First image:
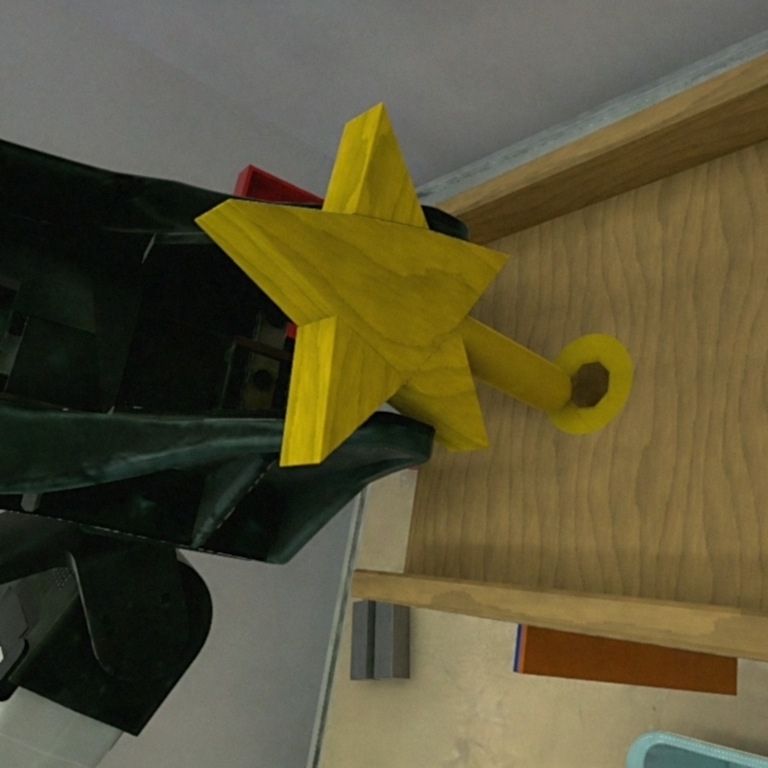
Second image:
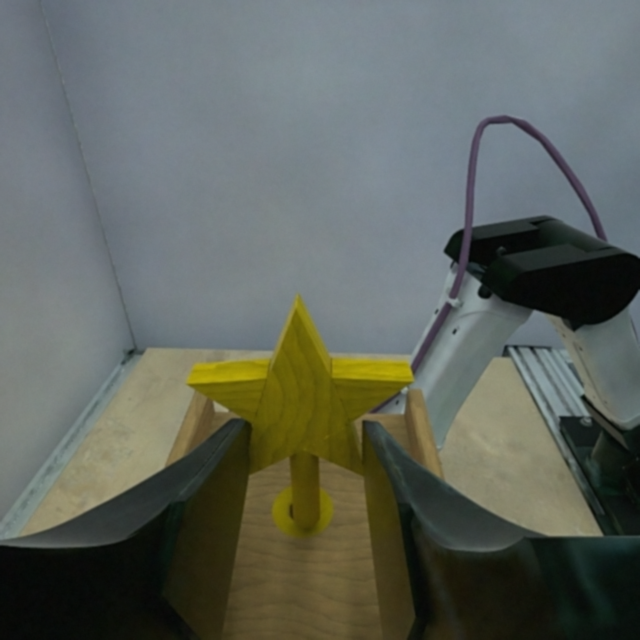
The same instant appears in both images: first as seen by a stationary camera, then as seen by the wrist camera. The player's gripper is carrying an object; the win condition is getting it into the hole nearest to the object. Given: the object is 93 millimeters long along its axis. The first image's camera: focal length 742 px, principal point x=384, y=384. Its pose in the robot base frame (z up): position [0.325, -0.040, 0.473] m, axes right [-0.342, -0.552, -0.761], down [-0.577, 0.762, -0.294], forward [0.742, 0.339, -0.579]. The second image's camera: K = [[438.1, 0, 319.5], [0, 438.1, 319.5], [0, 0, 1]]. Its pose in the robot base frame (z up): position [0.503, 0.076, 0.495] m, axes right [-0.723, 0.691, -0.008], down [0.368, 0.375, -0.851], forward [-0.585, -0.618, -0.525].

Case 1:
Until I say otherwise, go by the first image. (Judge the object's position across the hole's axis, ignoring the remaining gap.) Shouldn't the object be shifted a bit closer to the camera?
Yes
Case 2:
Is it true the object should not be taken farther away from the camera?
Yes
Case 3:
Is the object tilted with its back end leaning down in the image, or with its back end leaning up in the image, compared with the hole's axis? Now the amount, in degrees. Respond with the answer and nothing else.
Up, 2°
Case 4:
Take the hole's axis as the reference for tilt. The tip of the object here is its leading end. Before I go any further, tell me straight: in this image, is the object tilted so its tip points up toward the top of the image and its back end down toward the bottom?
No
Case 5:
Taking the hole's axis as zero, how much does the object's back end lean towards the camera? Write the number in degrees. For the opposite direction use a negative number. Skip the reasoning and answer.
3
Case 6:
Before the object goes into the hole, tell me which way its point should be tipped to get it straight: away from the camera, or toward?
Toward
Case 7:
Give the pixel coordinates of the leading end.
x=557, y=392
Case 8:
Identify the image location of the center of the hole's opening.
x=585, y=383
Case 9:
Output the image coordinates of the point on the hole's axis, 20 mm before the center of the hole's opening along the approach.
x=528, y=355
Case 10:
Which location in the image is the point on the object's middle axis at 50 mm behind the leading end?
x=405, y=312
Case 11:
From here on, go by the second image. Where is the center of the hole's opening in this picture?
x=302, y=509
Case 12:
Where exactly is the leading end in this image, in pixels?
x=307, y=519
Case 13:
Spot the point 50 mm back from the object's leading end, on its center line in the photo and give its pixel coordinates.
x=302, y=417
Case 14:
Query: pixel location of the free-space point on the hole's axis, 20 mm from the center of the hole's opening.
x=301, y=475
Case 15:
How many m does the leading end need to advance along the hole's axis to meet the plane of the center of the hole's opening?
0.002 m
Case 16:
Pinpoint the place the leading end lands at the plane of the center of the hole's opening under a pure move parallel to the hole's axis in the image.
x=307, y=522
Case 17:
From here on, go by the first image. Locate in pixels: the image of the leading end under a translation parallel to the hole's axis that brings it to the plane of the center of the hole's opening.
x=563, y=395
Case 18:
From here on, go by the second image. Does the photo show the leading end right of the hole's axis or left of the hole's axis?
Right
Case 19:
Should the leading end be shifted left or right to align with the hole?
Left
